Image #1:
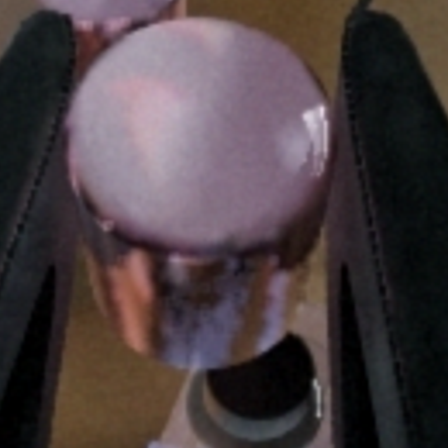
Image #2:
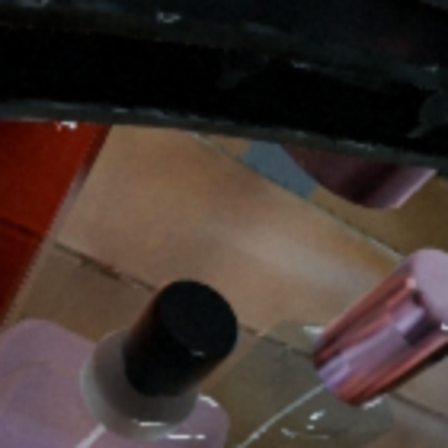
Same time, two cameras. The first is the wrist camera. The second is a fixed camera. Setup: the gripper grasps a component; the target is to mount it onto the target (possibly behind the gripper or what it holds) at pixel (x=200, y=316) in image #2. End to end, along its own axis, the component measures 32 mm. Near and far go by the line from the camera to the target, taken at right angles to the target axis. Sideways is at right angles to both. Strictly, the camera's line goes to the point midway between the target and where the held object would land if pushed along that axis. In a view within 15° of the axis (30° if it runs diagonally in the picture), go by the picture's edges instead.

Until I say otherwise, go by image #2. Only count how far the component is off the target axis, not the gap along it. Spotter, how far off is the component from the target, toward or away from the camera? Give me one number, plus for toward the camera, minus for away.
-6.1 mm
